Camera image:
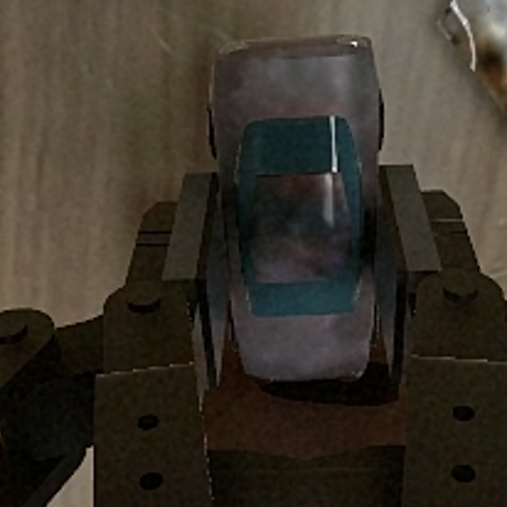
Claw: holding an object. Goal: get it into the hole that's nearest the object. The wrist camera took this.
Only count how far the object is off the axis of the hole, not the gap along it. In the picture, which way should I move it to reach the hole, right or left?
right

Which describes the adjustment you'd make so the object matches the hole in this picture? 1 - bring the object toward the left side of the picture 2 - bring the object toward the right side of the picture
2

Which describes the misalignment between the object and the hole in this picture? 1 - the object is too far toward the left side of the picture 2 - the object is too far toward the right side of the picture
1

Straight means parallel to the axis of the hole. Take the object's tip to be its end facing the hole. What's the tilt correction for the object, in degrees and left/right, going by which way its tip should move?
9° left

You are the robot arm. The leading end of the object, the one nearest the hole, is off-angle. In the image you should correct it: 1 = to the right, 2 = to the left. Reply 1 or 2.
2

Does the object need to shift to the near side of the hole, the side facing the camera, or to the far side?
far
